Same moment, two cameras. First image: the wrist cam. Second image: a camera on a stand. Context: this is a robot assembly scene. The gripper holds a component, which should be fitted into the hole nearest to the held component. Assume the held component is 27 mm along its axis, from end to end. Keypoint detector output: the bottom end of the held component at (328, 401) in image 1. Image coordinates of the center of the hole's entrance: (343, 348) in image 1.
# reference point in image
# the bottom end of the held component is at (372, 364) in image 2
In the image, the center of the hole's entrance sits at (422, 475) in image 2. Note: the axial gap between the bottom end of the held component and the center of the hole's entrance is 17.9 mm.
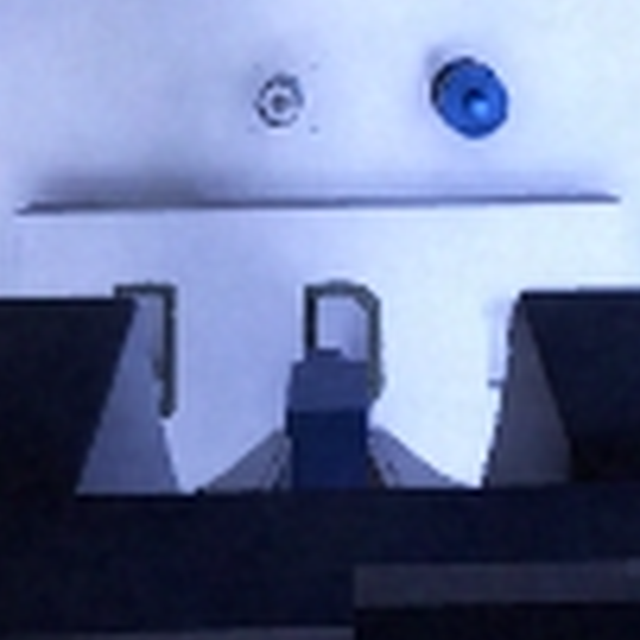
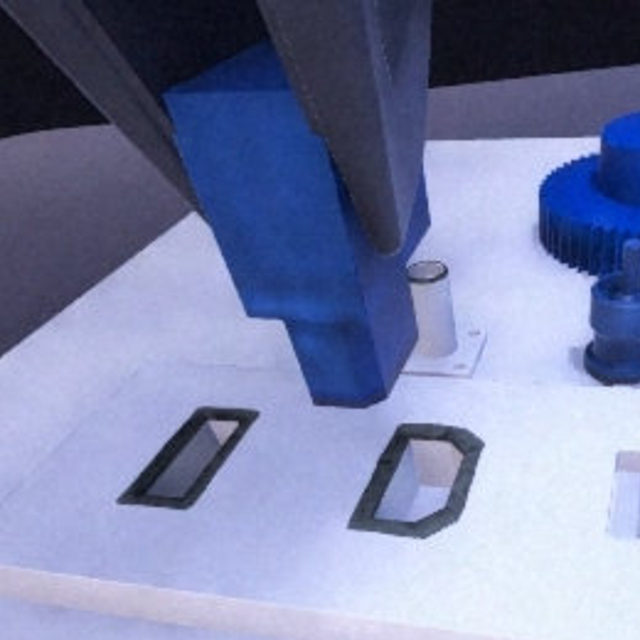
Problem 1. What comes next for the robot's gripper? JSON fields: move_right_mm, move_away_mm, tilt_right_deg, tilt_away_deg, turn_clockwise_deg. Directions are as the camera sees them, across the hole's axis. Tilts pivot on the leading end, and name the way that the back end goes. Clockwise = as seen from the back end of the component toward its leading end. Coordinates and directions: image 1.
{"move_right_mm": 2.5, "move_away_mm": -1.6, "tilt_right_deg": -1, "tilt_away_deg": -1, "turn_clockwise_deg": 0}
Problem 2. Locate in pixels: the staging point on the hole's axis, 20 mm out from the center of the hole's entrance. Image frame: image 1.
(344, 396)
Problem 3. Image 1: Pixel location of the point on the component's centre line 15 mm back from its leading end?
(329, 447)
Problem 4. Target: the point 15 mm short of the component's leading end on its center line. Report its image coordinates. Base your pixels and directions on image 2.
(335, 220)
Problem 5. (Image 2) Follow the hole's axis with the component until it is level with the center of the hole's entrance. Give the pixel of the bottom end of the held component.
(402, 481)
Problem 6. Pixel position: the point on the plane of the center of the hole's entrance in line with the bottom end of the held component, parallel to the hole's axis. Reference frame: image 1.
(329, 357)
